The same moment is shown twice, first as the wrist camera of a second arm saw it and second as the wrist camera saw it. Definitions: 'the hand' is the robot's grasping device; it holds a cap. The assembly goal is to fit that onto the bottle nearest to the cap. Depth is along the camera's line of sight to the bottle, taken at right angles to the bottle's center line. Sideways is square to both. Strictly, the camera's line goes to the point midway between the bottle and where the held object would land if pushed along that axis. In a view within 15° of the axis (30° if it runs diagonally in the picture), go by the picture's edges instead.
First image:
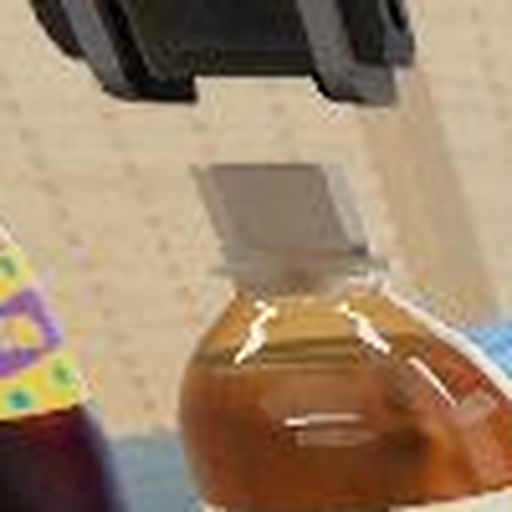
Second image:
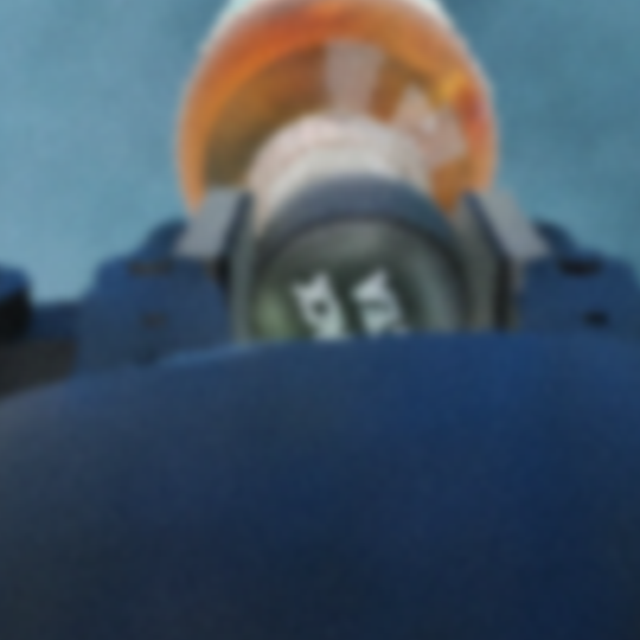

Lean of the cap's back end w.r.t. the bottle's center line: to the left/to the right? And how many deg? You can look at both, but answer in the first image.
Left, 2°
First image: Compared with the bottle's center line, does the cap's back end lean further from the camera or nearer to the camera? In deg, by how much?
Nearer, 1°
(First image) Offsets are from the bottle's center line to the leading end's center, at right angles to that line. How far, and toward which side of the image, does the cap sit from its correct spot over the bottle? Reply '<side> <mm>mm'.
right 3mm
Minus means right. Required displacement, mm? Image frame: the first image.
3 mm
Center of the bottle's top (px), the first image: (266, 164)
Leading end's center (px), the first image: (249, 76)
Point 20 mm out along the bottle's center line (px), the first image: (220, 41)
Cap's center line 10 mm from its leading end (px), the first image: (224, 12)
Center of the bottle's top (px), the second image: (340, 242)
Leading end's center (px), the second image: (358, 270)
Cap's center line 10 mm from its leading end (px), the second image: (358, 299)
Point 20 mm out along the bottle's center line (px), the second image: (342, 291)
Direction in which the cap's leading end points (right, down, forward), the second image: [-0.01, -0.24, 0.97]
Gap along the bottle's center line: 15 mm
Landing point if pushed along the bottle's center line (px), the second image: (355, 235)
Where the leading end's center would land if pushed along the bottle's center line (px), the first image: (282, 164)
